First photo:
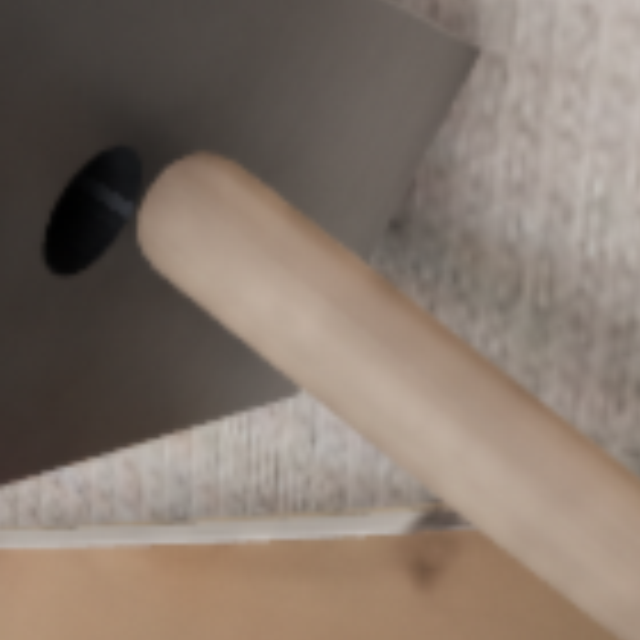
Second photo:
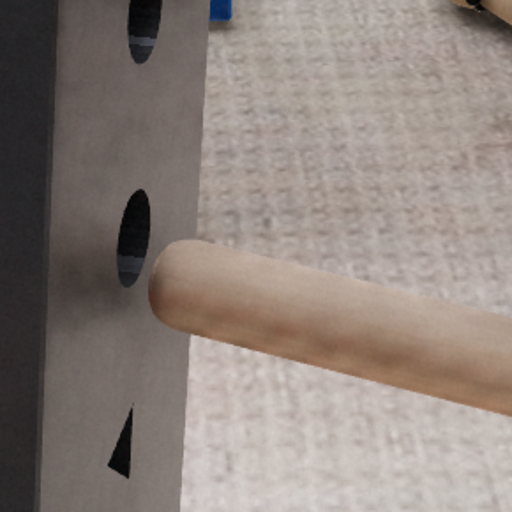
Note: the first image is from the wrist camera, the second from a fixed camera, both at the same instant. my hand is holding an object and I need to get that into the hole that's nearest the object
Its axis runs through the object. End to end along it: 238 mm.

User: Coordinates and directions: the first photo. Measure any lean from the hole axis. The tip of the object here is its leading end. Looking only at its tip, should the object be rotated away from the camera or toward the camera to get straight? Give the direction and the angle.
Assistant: Away from the camera, 4.8°
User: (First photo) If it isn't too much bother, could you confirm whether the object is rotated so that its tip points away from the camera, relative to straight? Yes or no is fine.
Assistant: No
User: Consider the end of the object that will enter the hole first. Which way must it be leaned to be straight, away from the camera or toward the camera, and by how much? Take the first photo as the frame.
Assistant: Away from the camera, 4.8°
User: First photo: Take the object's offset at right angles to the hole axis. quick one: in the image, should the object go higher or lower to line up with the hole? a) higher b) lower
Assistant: b
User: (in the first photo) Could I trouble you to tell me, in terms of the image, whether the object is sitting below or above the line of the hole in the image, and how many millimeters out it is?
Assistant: Above, 6.2 mm
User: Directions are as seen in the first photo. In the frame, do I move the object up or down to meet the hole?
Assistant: down
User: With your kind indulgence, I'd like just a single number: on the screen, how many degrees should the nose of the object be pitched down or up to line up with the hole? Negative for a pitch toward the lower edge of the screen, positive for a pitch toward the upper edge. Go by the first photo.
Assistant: -5.0°
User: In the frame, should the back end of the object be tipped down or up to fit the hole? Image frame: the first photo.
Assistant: up
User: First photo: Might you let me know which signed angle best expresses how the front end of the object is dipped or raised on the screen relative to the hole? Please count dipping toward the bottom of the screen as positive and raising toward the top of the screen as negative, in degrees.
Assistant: -5.0°
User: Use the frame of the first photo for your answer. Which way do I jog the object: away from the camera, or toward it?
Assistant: toward
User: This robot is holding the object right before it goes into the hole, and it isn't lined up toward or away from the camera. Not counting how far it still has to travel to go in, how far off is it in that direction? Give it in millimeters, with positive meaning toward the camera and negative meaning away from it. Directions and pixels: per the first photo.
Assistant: -6.0 mm
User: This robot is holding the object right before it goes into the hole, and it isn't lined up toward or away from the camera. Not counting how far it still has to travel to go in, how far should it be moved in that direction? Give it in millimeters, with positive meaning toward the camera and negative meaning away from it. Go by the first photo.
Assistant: +6.0 mm
